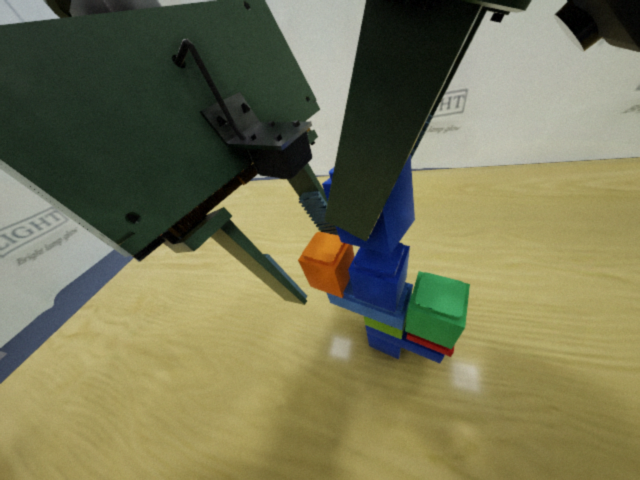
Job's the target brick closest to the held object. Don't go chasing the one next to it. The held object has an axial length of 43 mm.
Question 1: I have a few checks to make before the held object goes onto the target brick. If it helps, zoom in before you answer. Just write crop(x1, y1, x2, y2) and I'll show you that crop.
crop(330, 180, 440, 290)
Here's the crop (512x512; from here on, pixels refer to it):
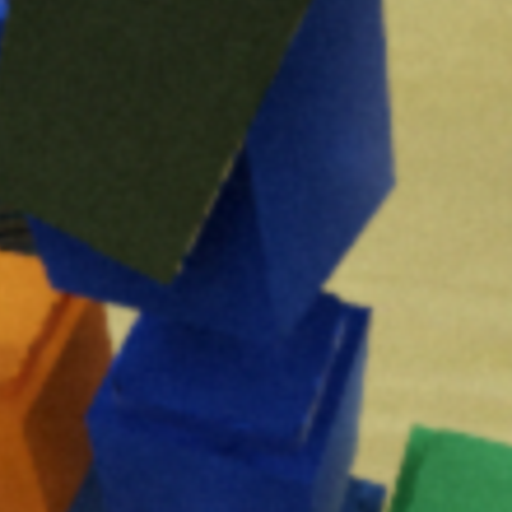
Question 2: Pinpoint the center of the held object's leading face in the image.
(219, 239)
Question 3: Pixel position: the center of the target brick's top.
(228, 340)
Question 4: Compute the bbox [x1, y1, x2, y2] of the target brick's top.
[102, 255, 353, 443]
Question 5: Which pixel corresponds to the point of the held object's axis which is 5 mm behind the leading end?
(213, 207)
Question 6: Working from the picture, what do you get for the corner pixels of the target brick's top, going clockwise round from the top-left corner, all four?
(170, 255), (353, 293), (298, 443), (102, 388)
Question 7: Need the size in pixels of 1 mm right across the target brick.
7.3
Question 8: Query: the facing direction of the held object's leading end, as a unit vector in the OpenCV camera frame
[0.30, 0.77, 0.56]
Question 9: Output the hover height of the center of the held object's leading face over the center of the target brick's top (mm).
20.0
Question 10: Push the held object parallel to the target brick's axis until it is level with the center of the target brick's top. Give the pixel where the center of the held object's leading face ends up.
(224, 339)
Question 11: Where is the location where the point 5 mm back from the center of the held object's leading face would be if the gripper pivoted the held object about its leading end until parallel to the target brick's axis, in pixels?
(218, 210)
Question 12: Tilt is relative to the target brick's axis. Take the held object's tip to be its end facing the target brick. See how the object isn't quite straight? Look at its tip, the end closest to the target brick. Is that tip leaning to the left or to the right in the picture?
Right
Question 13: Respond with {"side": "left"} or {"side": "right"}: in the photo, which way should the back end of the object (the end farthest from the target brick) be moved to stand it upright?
{"side": "right"}
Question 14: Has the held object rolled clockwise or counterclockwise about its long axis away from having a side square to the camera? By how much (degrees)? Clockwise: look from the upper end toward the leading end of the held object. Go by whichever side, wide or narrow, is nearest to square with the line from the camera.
35 degrees clockwise
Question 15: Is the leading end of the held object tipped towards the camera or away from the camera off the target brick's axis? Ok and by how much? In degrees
8 degrees towards
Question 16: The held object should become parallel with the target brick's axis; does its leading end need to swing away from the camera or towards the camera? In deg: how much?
8 degrees away
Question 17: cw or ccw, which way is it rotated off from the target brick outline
cw
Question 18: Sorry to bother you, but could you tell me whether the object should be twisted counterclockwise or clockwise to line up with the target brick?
Counterclockwise
